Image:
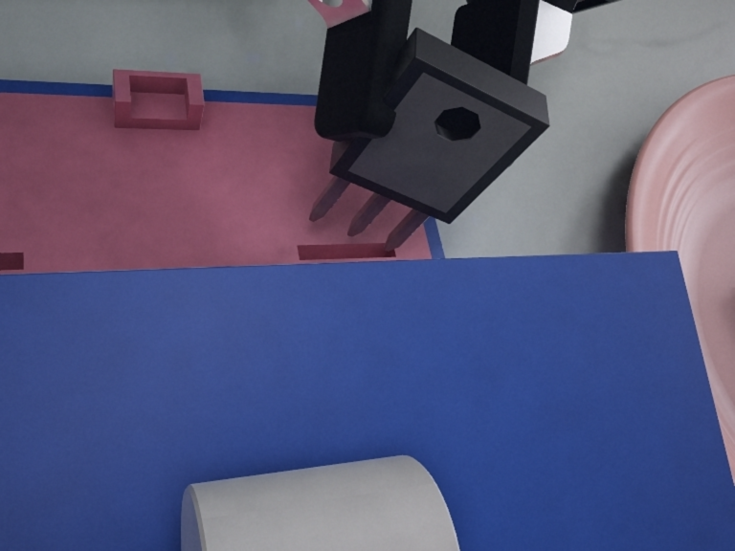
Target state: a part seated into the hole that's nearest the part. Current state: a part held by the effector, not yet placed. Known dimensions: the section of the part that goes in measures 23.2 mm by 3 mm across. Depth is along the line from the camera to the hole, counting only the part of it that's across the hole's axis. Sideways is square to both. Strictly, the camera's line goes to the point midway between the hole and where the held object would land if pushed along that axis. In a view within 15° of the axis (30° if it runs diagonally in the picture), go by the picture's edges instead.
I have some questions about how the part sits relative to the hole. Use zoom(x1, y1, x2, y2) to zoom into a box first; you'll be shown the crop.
zoom(250, 0, 550, 300)
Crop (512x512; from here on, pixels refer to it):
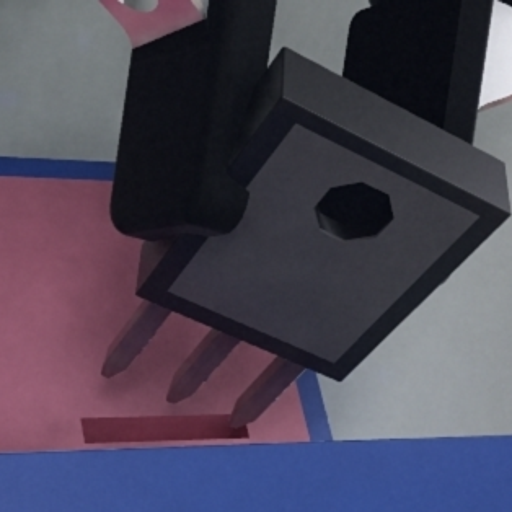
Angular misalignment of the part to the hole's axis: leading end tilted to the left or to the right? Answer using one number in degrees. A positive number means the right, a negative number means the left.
-7
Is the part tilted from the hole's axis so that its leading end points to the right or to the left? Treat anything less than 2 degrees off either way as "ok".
Left
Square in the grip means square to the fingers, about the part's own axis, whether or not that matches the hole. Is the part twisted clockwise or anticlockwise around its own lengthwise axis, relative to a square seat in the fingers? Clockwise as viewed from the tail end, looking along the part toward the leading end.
Clockwise
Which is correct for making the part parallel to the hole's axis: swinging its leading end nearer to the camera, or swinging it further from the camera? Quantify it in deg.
11 degrees further
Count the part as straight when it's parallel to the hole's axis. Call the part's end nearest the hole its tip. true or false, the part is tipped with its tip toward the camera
true
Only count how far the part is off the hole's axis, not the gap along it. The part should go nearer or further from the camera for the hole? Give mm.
Nearer, 0.8 mm.
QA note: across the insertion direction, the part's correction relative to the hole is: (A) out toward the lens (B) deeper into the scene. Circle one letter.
A
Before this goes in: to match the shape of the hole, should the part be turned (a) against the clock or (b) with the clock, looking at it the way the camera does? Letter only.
a
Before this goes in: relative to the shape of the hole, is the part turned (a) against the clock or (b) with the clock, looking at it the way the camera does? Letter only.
b
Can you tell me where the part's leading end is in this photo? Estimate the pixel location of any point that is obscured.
(169, 400)
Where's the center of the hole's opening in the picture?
(166, 428)
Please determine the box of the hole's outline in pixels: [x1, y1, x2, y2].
[80, 413, 250, 444]
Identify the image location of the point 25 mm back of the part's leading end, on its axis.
(262, 292)
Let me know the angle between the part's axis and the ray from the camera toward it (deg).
45
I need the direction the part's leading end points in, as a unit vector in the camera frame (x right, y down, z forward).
[-0.48, 0.50, 0.72]
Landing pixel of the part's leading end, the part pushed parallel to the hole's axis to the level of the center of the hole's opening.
(159, 418)
